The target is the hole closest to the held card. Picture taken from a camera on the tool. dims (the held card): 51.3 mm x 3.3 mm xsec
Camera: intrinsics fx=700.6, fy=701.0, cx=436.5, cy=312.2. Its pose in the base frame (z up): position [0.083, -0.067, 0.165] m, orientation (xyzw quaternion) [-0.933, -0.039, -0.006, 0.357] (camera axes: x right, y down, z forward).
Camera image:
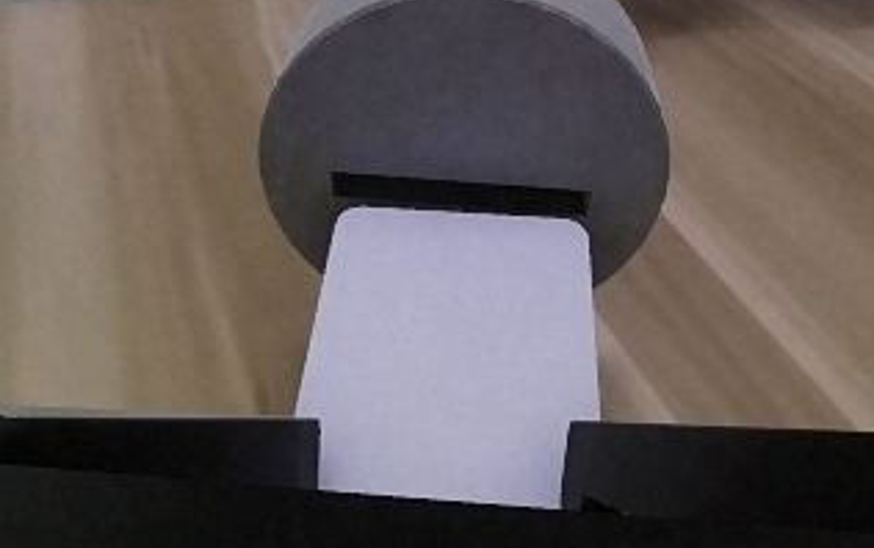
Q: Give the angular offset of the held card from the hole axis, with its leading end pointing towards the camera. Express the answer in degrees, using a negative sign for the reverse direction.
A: 7
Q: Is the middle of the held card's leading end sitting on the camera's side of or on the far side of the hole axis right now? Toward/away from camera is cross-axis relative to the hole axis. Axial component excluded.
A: Far side
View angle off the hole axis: 38°
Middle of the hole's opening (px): [460, 193]
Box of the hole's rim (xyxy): [330, 171, 592, 215]
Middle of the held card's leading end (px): [462, 218]
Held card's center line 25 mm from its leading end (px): [455, 316]
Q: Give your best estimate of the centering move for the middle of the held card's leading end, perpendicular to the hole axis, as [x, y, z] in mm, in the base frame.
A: [-0.8, 0.0, 2.2]
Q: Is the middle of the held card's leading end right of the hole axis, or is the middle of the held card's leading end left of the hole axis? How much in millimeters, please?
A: 1 mm right
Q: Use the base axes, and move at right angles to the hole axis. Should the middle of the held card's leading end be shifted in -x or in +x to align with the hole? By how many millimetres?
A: 1 mm -x
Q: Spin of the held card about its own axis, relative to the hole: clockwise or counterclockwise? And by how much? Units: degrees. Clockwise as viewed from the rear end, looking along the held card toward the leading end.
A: 2° counterclockwise
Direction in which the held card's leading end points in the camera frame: [0.08, -0.81, 0.58]
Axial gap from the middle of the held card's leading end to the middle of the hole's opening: 5 mm
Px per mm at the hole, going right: 4.7
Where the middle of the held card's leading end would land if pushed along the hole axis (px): [463, 202]
